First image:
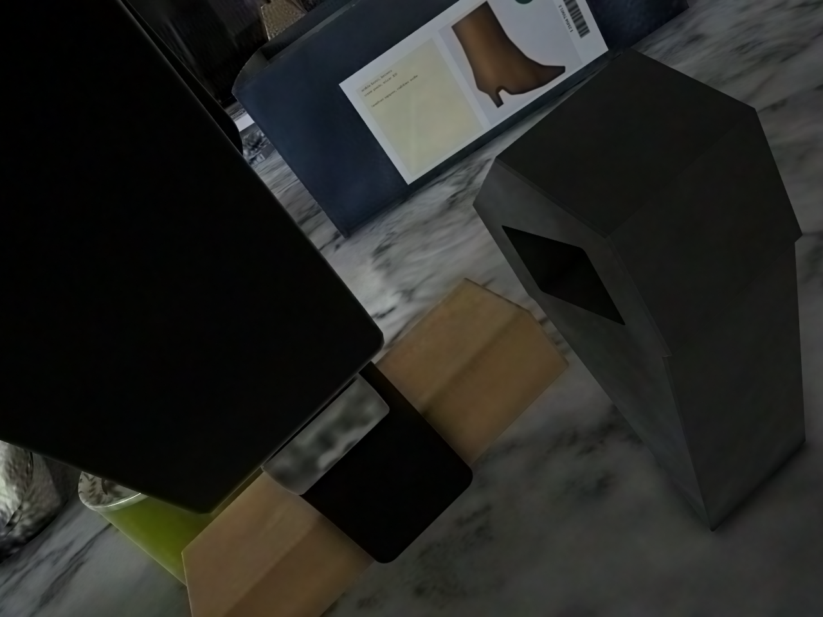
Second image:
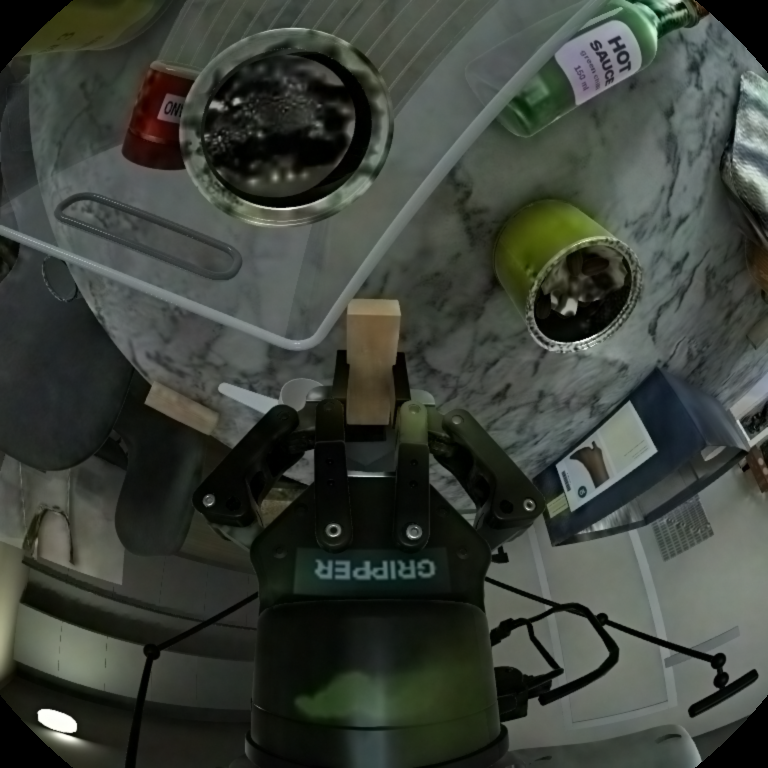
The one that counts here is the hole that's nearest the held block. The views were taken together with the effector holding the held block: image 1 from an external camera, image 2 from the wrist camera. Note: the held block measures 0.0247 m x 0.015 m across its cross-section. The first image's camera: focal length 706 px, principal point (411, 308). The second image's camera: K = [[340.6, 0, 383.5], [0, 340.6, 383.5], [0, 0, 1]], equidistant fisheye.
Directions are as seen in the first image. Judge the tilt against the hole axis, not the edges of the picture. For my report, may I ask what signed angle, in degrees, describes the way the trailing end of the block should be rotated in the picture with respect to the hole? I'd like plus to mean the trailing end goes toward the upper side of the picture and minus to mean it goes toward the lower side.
+3°

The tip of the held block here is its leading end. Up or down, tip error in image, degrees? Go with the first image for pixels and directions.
Up 3°

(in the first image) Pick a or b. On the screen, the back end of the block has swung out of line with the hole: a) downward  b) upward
a

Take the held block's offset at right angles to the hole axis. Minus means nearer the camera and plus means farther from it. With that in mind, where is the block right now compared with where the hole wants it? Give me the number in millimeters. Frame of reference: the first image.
+3.4 mm

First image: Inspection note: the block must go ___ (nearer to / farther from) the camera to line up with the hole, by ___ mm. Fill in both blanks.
Nearer to, 3.4 mm

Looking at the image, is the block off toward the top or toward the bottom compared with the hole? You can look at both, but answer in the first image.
It's off toward the bottom of the image.

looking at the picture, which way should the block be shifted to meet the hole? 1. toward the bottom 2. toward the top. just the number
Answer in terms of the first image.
2

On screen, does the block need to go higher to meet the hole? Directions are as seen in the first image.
Yes

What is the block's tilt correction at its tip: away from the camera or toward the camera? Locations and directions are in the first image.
The tip needs 3° away from the camera.

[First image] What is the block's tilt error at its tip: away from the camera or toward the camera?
The tip is off by 3° toward the camera.

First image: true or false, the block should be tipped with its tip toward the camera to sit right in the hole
false
